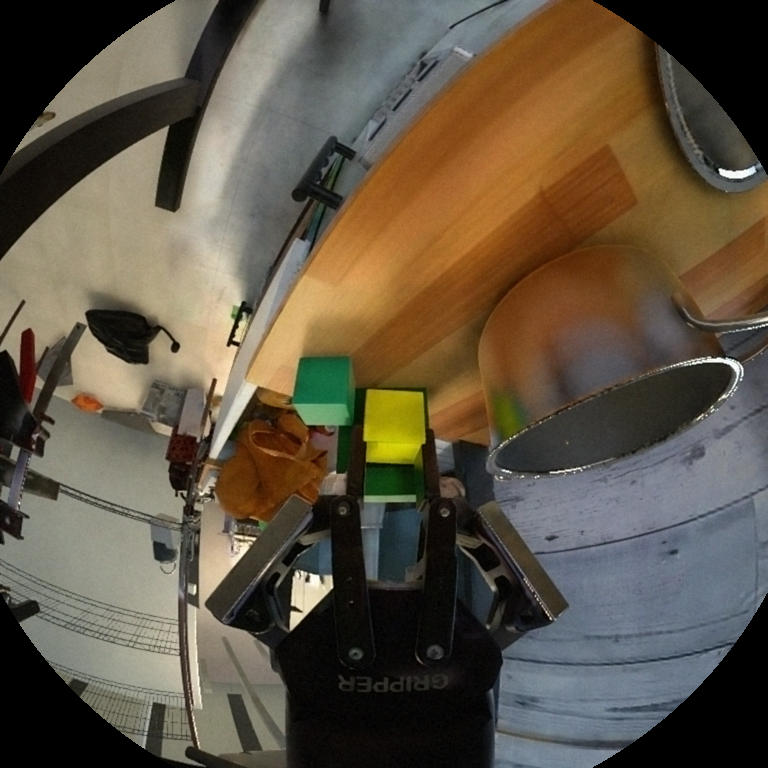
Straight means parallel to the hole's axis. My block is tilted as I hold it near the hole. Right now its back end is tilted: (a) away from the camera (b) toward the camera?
a
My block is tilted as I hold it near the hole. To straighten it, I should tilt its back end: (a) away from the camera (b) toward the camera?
b
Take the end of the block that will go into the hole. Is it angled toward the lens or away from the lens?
Toward the lens
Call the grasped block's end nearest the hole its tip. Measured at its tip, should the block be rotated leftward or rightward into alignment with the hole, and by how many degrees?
Rightward, 4.8°
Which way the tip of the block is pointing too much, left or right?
It points too much to the left.
